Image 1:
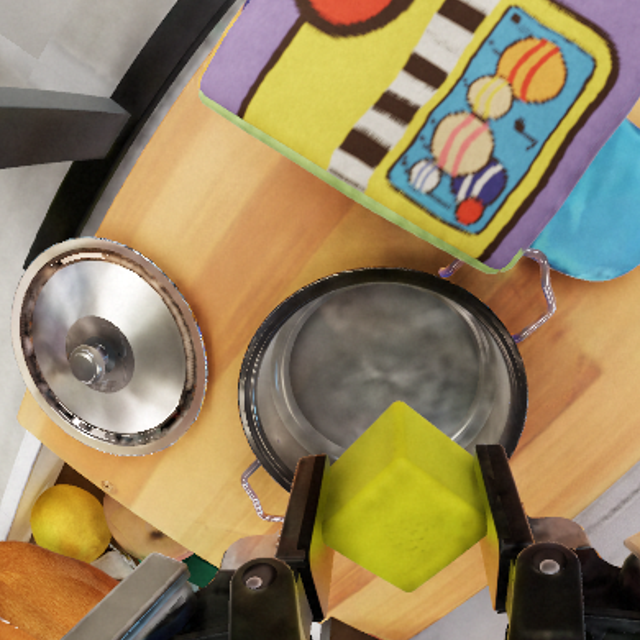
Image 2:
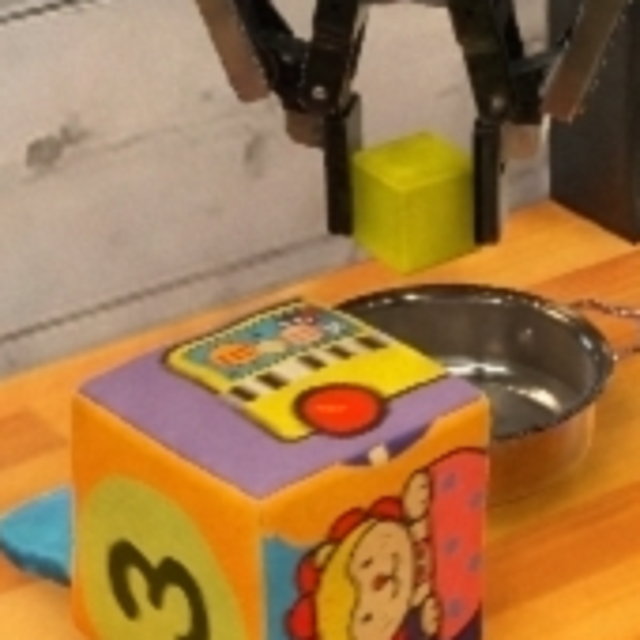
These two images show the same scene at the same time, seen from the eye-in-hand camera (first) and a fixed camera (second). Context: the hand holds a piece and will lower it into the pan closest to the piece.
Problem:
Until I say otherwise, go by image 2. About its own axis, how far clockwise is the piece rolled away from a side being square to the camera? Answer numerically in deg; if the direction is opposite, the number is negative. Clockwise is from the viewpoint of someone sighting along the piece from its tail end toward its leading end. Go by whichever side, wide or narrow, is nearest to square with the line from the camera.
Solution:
-33
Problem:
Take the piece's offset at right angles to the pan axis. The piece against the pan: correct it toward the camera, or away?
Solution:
away
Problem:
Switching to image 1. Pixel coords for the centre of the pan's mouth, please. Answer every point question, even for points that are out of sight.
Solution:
(382, 413)
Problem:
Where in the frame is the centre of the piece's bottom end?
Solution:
(402, 464)
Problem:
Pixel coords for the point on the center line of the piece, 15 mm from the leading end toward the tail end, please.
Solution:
(404, 498)
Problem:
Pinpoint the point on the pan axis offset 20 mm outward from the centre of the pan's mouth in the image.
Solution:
(381, 445)
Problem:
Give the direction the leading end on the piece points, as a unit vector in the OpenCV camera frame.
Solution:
[0.01, -0.36, 0.93]
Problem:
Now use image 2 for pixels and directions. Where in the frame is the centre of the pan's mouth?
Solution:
(445, 359)
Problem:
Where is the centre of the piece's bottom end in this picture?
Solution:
(417, 247)
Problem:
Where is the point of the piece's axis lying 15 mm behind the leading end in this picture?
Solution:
(416, 201)
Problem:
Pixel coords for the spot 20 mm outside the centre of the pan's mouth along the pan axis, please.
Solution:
(444, 299)
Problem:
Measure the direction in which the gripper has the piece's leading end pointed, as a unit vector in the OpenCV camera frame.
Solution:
[0.03, 0.91, 0.42]
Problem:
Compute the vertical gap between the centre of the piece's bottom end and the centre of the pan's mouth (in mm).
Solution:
39.7
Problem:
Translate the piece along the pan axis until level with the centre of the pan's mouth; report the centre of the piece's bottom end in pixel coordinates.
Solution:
(420, 367)
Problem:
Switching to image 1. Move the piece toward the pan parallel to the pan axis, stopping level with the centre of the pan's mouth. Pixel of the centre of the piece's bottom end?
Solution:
(400, 395)
